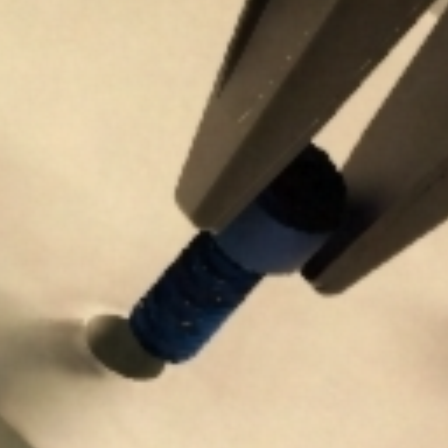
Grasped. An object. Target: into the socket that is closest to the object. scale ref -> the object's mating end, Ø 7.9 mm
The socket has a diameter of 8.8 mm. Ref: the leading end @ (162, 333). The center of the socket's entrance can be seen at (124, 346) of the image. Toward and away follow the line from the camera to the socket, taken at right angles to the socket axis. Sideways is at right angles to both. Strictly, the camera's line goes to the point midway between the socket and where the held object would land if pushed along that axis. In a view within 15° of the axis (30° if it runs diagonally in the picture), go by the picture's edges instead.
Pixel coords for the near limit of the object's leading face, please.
(146, 357)

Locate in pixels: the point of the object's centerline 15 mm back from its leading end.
(233, 252)

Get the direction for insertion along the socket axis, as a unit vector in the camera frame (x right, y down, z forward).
[-0.43, 0.66, 0.61]

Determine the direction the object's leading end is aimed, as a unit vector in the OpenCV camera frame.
[-0.44, 0.53, 0.73]

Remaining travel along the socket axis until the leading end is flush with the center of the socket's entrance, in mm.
3.3 mm

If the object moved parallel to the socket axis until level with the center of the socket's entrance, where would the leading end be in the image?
(147, 355)

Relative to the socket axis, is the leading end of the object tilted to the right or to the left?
Left

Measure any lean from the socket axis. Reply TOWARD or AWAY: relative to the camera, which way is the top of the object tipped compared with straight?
TOWARD

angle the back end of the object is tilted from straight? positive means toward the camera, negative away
+9°

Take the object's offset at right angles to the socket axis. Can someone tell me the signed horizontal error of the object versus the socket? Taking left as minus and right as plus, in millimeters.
+2.4 mm
